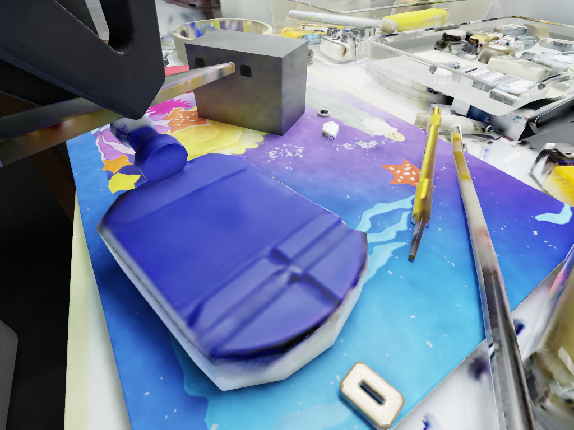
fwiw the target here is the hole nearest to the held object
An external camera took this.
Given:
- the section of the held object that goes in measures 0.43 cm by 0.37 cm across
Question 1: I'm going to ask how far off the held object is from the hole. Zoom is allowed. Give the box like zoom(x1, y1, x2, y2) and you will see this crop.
zoom(180, 10, 280, 110)
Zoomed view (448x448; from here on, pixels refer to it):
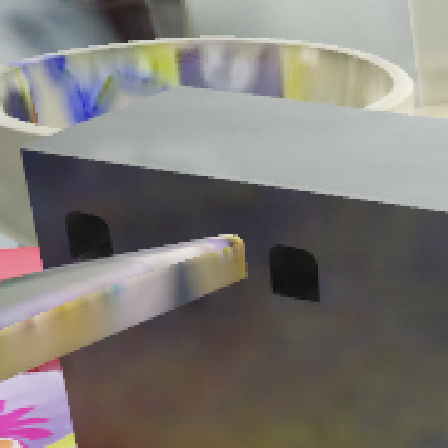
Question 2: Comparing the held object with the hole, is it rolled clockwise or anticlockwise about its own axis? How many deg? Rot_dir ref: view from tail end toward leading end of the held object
anticlockwise, 2 deg
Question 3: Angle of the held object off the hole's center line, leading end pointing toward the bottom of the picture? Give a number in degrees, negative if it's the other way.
5
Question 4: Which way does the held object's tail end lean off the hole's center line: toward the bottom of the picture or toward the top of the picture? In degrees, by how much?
up, 5 deg
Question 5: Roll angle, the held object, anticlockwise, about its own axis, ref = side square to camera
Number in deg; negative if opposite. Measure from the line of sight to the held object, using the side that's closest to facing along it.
-18
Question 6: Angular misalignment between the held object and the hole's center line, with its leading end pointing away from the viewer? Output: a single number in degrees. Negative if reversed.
10
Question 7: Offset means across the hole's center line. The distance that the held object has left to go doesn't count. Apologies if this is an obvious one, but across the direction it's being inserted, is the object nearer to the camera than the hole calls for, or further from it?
nearer
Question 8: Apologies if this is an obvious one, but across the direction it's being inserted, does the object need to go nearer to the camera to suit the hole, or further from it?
further
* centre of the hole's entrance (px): [294, 272]
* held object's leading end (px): [237, 253]
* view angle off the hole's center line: 35 deg
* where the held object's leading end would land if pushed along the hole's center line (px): [297, 220]
